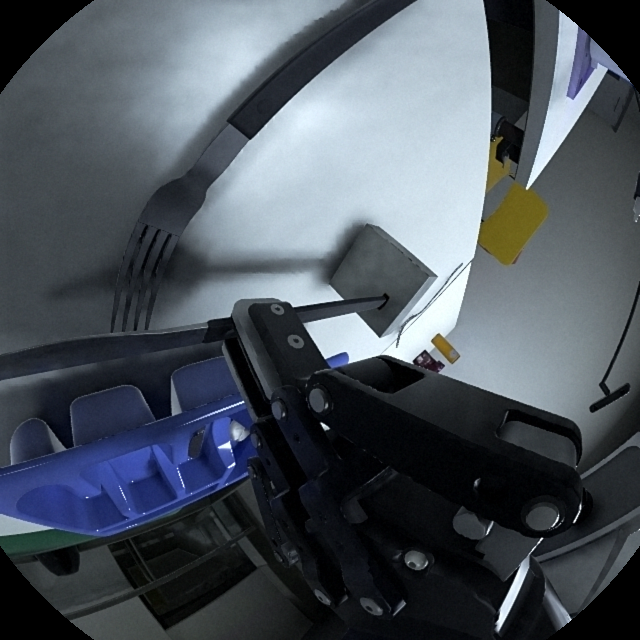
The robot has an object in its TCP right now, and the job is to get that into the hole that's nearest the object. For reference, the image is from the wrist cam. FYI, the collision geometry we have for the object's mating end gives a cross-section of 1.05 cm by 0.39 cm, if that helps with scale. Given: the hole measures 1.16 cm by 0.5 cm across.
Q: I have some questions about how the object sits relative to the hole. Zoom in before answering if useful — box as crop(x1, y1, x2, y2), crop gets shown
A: crop(320, 250, 420, 350)
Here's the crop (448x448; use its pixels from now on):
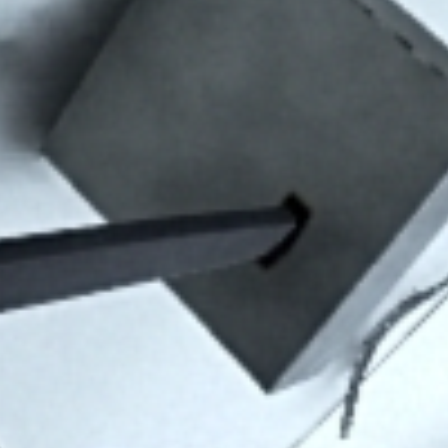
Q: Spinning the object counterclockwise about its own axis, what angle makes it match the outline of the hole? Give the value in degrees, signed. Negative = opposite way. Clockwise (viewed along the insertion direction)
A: 13
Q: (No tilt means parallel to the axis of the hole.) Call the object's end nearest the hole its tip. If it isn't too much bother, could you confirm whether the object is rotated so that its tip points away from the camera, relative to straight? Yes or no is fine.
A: No
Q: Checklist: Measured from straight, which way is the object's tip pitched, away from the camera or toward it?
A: The tip is pitched 4° toward the camera.
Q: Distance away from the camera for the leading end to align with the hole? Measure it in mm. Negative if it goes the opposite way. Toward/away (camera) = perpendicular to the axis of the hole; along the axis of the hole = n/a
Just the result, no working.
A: -1
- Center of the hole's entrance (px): (279, 232)
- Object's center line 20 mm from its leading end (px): (190, 247)
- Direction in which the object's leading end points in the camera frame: [0.71, -0.14, 0.69]
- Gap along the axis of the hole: 1 mm
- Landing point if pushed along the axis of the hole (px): (276, 232)
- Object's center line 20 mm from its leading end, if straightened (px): (199, 247)
